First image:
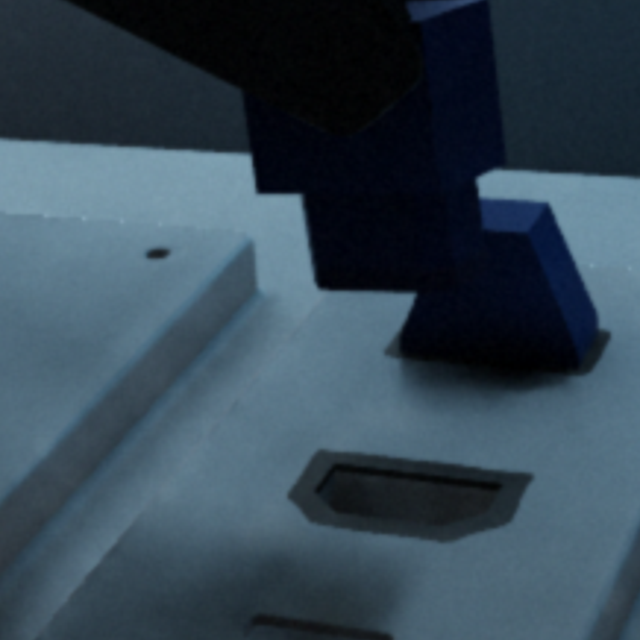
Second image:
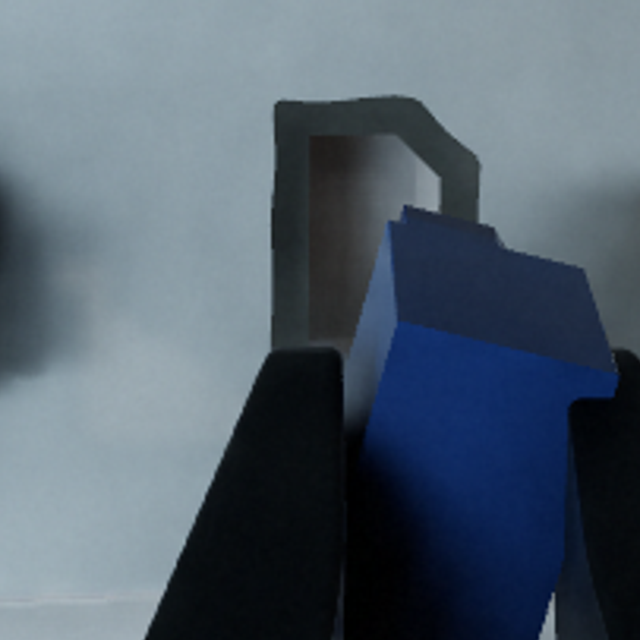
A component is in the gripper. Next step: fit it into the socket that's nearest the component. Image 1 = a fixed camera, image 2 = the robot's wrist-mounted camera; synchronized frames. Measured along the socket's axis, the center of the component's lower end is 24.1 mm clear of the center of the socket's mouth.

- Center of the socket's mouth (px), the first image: [403, 495]
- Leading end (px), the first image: [394, 280]
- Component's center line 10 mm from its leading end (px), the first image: [382, 180]
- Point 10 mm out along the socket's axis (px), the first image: [399, 409]
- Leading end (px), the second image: [430, 337]
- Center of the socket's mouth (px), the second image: [374, 255]
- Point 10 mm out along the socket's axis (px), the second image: [397, 286]
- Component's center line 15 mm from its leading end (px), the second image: [440, 436]
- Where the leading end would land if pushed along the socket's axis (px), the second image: [372, 255]
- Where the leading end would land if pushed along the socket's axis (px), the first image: [404, 495]

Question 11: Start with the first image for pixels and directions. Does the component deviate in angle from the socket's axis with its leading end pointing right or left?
Right

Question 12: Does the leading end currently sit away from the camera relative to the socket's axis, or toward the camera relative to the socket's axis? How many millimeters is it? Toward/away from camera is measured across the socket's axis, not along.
0 mm

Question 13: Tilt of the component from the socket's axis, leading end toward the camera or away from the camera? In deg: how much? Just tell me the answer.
10 degrees toward
